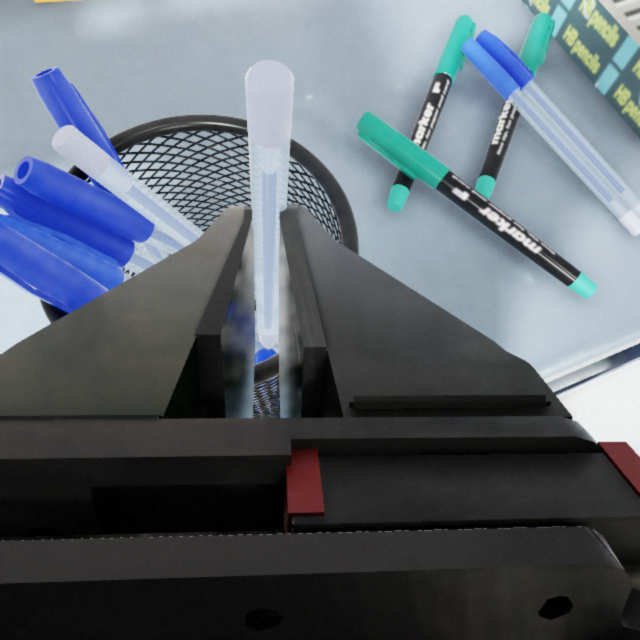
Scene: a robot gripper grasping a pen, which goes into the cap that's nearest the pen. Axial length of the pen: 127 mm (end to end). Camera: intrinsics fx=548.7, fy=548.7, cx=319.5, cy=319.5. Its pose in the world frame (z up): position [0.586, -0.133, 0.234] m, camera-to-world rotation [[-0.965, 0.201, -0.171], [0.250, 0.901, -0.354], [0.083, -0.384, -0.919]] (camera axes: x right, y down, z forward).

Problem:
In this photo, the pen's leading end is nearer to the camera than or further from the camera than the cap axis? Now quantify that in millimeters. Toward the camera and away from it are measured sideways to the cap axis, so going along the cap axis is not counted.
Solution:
3 mm further
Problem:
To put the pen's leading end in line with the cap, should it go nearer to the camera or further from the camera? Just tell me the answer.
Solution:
Nearer
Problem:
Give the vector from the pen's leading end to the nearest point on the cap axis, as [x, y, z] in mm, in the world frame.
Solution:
[1.4, 2.6, 0.0]
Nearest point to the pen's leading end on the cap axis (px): (266, 358)
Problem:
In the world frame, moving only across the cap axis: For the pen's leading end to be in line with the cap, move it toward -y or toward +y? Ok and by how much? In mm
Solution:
3 mm +y
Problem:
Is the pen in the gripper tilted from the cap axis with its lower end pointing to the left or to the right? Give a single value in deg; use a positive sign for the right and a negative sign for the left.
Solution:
0
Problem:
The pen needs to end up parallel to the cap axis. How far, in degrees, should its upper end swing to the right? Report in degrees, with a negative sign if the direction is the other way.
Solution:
0
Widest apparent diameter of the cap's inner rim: 21 px
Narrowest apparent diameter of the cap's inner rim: 19 px
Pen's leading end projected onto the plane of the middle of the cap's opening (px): (268, 352)
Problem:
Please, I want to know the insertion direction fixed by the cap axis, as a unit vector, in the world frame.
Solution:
[0.00, 0.00, -1.00]
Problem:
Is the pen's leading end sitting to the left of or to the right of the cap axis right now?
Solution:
Right
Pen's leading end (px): (268, 350)
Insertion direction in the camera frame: [-0.08, 0.38, 0.92]
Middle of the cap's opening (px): (266, 359)
